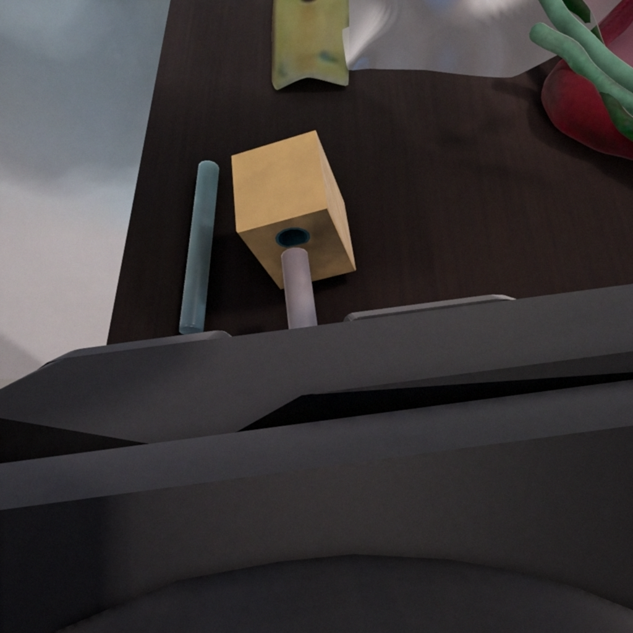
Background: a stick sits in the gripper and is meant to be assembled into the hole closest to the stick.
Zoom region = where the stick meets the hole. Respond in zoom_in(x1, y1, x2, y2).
zoom_in(220, 190, 370, 340)
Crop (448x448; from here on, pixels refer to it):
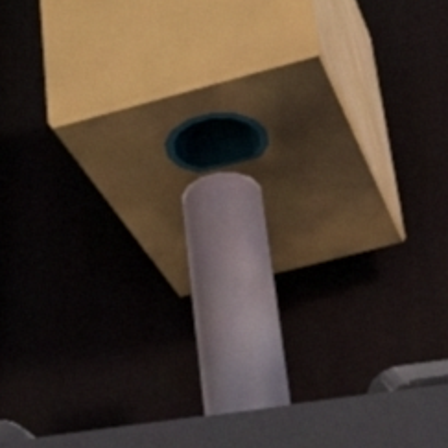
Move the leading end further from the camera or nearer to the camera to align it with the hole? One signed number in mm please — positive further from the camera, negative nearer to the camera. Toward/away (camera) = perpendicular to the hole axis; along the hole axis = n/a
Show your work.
Leading end at [221, 196], hole at [216, 143]
Gap along the axis ≈ 7.2 mm
Pushed straight in, it lands at [214, 134]
Its miss has a component of 9.6 px nearer to the camera
Scale that way ≈ 5.85 px/mm
Offset = 9.6 / 5.85 = 1.6 mm
So: +1.6
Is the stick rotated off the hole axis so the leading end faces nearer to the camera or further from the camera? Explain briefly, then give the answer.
Leading end at [221, 196]
20 mm back along its center line: [243, 378]
If it were straight, that would be at [244, 383]
The difference has a component of 5.3 px nearer to the camera
At about 4.86 px/mm, that's 5.3 / 4.86 = 1.1 mm
Its back end leans asin(1.1 / 20) = 3° that way, so its leading end points further from the camera
So: Further
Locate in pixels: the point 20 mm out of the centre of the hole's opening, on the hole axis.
[238, 322]
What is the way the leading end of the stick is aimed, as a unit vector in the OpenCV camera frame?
[-0.12, -0.87, 0.48]
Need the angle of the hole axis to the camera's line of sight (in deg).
56
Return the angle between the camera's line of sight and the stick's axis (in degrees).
54
